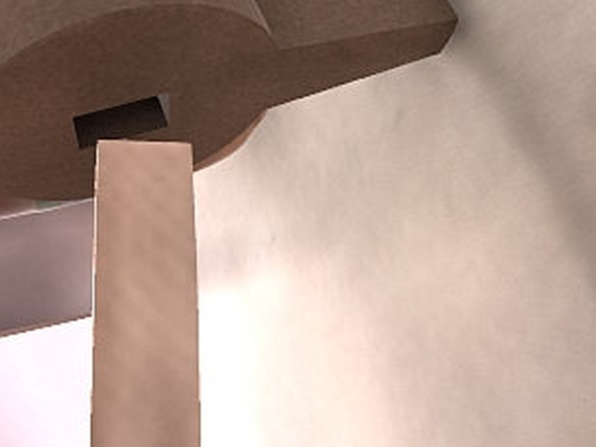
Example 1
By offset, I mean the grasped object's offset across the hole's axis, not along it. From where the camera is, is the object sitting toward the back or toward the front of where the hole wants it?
front

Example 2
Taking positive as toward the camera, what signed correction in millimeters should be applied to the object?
-10.8 mm

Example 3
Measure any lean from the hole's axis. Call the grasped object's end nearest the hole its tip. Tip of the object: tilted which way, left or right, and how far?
15° to the right

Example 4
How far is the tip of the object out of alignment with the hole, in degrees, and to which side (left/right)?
15 degrees, right

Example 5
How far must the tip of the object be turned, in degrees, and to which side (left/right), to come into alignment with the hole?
15 degrees, left

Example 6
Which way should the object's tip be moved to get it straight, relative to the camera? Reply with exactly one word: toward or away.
toward

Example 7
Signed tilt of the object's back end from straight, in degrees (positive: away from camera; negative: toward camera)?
-4°

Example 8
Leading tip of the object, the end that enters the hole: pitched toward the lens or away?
Away

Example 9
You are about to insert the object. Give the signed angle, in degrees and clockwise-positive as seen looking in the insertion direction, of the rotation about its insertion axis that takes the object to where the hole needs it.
-7°
